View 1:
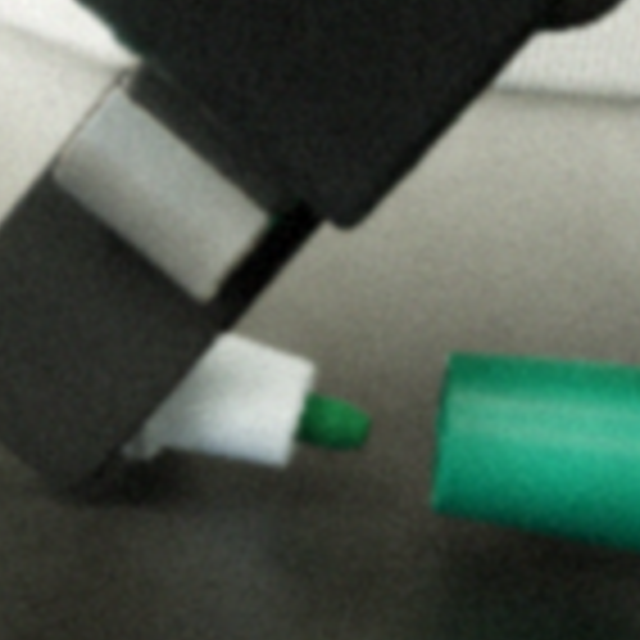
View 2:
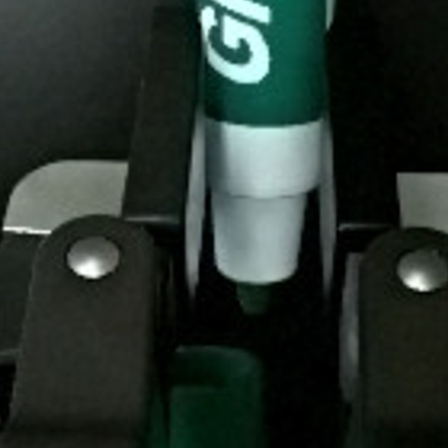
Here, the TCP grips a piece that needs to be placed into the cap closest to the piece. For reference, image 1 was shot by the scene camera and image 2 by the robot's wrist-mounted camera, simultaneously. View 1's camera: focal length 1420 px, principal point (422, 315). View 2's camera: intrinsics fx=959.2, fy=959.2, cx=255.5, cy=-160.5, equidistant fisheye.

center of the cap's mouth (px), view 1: (440, 430)
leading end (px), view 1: (368, 433)
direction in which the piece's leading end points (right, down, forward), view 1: [0.97, 0.26, -0.02]
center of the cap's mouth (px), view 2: (203, 366)
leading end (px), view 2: (254, 310)
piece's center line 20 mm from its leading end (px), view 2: (259, 181)
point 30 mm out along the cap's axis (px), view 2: (191, 162)
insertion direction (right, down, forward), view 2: [0.04, 0.99, -0.12]
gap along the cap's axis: 0.0070 m
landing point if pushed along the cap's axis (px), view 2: (257, 354)
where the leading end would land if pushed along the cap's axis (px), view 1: (436, 441)

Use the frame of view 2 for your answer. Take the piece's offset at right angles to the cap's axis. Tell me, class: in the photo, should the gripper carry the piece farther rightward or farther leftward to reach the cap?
It should carry it farther leftward.

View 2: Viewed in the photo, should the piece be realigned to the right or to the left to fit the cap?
Left

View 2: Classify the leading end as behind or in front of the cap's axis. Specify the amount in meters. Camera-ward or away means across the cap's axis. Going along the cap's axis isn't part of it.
0.0033 m behind

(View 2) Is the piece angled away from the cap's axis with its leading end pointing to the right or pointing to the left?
left

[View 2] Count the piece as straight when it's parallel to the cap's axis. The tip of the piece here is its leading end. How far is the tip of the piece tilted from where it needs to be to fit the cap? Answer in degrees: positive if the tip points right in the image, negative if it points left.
-4°

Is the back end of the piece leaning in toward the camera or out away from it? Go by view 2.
toward
